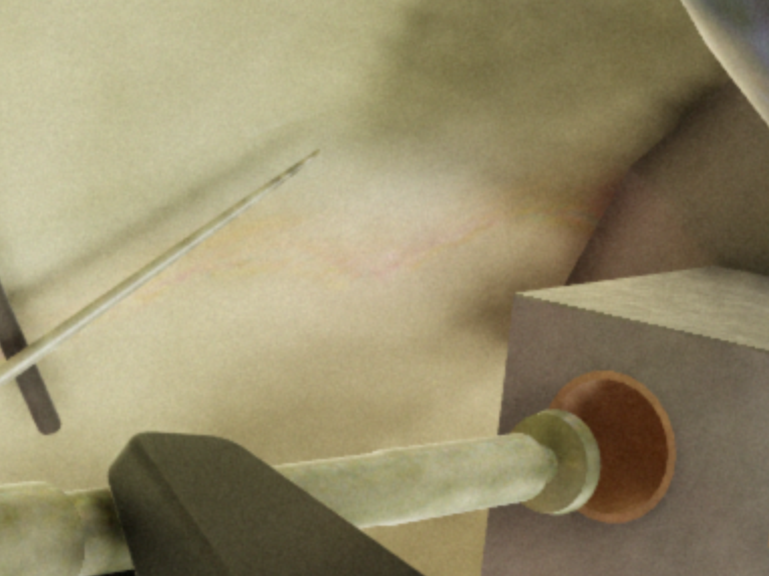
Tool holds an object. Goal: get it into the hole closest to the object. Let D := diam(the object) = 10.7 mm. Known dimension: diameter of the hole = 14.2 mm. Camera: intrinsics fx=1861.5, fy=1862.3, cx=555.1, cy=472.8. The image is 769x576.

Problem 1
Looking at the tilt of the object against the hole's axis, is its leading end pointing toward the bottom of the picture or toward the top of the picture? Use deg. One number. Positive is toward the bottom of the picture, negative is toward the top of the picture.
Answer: 4

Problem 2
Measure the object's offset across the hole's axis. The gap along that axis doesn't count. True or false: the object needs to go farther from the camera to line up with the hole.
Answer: False

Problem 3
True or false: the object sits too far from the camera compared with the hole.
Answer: True

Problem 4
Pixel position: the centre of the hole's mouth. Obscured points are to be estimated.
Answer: (607, 447)

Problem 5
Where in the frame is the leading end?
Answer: (564, 460)

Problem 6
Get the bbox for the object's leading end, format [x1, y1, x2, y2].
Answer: [523, 410, 607, 509]

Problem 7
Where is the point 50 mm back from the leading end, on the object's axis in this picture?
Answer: (236, 510)

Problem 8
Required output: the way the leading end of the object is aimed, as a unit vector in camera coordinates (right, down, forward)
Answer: [0.53, -0.09, 0.84]

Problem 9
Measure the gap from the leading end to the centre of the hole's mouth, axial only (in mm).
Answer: 5.3 mm

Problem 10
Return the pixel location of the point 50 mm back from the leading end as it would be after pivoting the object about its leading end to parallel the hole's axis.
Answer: (243, 553)
